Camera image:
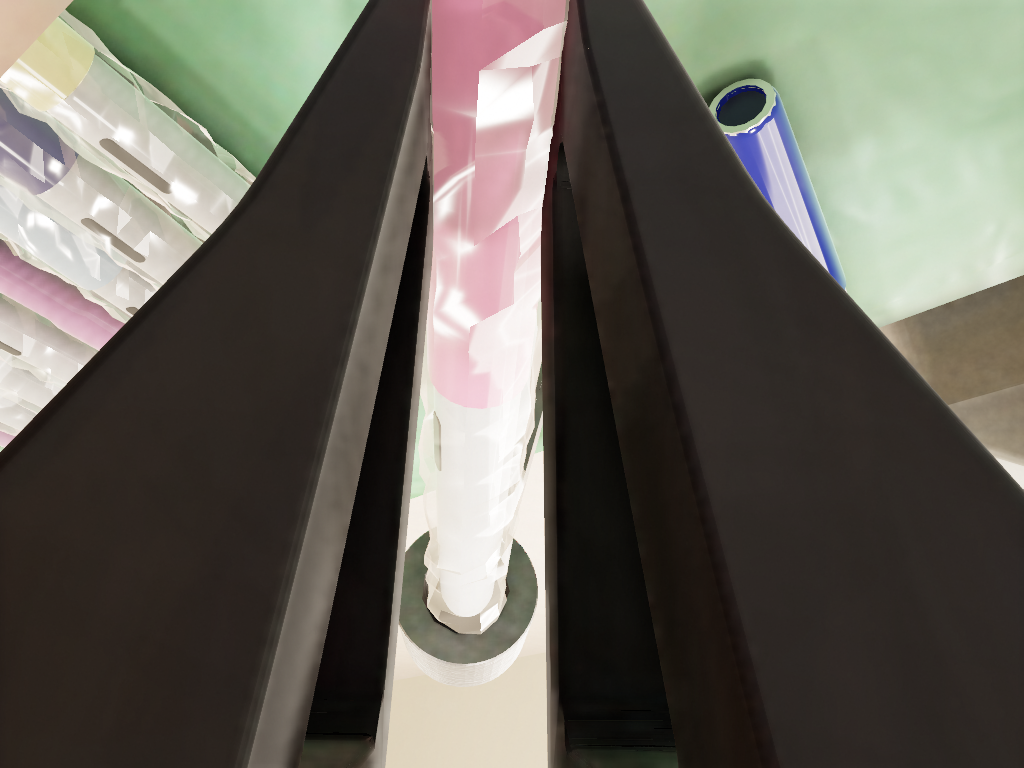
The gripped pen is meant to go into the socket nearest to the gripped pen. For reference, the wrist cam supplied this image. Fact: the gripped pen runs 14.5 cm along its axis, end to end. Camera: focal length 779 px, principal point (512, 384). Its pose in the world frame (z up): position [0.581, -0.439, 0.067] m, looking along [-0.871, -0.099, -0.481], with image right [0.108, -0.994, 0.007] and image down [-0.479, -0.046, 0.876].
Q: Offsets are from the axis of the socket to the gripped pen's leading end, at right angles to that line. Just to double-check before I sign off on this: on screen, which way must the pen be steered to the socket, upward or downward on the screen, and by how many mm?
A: Upward, 2.8 mm
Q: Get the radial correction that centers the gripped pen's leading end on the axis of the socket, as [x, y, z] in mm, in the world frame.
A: [0.0, 0.3, -2.8]
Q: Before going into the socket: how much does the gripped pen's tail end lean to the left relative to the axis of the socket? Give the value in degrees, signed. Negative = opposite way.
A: 0
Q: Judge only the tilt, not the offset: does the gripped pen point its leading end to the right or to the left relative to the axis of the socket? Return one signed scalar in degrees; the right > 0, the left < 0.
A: 0
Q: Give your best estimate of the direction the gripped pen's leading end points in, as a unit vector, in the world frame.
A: [-0.99, -0.04, 0.13]
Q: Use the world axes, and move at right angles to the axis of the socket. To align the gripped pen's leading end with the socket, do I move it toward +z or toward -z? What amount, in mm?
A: 2.8 mm -z
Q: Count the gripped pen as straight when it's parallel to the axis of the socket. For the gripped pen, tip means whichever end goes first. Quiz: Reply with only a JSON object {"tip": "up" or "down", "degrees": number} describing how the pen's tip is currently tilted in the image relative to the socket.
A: {"tip": "down", "degrees": 8}
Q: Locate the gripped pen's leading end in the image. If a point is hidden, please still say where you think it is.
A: (466, 598)
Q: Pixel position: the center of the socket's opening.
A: (465, 589)
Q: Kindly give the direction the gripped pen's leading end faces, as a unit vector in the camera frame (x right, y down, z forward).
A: [-0.07, 0.59, 0.80]
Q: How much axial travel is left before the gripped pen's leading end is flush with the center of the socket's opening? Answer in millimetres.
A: Can't tell exactly from nearly end-on: roughly 0 to 9 mm. A side view would settle it.
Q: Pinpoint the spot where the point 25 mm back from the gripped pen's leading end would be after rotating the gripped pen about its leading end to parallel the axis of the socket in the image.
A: (467, 565)
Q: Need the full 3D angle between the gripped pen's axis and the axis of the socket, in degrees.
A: 8
